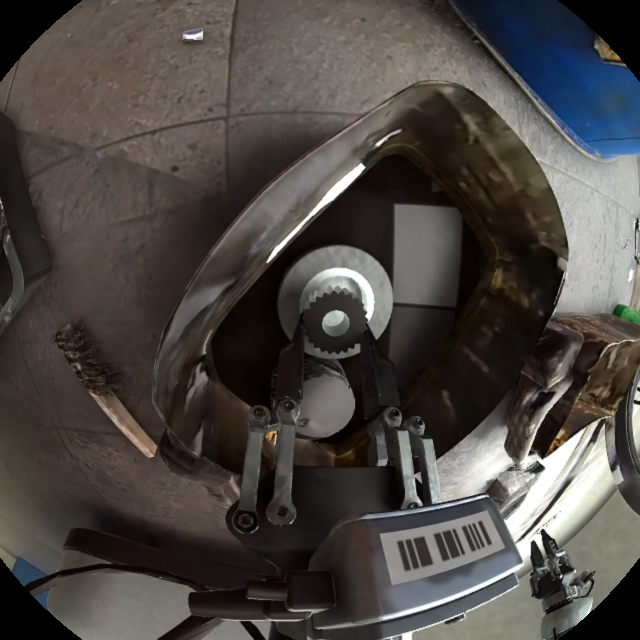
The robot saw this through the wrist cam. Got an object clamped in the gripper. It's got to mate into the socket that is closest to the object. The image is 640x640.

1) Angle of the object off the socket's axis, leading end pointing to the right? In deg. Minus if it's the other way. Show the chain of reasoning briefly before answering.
Leading end at [332, 314]
20 mm back along its center line: [335, 323]
If it were straight, that would be at [338, 325]
The difference has a component of 2.9 px to the left
At about 1.69 px/mm, that's 2.9 / 1.69 = 1.7 mm
Its rear end leans asin(1.7 / 20) = 5° that way, so its leading end points to the right
So: 5
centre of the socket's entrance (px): [337, 305]
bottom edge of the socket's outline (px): [337, 334]
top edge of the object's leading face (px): [332, 284]
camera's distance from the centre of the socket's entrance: 19.4 cm
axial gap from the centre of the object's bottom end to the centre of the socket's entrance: 15.9 mm
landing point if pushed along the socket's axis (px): [327, 307]
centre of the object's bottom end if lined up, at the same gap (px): [342, 312]
